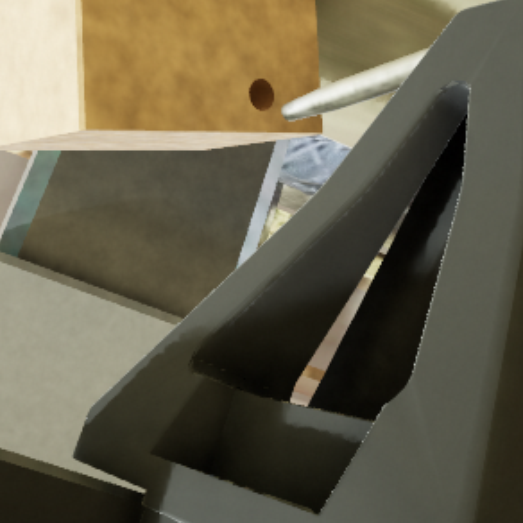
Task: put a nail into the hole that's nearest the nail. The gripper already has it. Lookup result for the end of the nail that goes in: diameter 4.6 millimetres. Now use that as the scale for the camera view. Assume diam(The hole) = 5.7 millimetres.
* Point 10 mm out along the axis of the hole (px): (300, 87)
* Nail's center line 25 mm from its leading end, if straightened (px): (394, 95)
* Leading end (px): (288, 112)

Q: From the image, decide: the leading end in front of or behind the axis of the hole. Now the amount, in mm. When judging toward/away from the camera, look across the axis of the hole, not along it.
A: Behind, 4 mm
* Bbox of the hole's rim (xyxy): [249, 78, 274, 111]

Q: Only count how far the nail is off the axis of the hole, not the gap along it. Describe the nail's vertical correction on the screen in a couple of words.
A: Move it up

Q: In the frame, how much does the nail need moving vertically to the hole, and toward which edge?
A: 4 mm, toward the top edge

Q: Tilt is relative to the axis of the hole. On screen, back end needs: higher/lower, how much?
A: Lower, 7°

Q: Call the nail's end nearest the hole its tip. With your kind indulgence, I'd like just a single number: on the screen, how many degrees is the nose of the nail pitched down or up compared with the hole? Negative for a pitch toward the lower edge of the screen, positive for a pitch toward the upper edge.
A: -7°
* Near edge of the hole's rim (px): (249, 96)

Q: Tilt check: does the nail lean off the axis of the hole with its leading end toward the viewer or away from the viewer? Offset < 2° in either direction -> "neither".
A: neither

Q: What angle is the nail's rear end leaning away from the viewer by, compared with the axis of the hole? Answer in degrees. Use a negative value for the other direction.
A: -1
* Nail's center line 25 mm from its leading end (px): (389, 77)
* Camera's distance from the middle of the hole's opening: 16.6 cm
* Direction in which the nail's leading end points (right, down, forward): [-0.63, 0.23, 0.74]
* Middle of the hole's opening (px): (261, 94)
